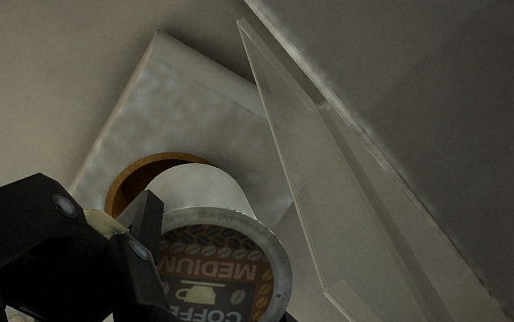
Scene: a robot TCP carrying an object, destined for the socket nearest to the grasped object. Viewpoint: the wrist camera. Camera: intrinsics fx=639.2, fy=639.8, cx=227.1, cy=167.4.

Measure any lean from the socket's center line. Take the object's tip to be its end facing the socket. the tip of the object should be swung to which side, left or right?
right
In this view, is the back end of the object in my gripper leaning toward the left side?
No
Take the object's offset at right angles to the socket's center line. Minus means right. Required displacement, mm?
6.7 mm
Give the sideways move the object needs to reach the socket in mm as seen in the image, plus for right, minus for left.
-6.7 mm
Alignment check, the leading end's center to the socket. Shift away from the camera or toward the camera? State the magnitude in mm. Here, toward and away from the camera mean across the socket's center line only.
6.5 mm away
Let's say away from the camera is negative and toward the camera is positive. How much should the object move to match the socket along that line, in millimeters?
-6.5 mm
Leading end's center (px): (192, 211)
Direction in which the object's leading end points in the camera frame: [-0.10, -0.41, 0.91]
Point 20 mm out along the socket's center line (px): (171, 244)
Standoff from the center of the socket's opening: 9.1 mm
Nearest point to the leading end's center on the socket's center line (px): (172, 227)
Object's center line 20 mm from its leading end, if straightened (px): (192, 242)
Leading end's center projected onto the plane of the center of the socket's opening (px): (193, 199)
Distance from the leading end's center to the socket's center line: 9.3 mm
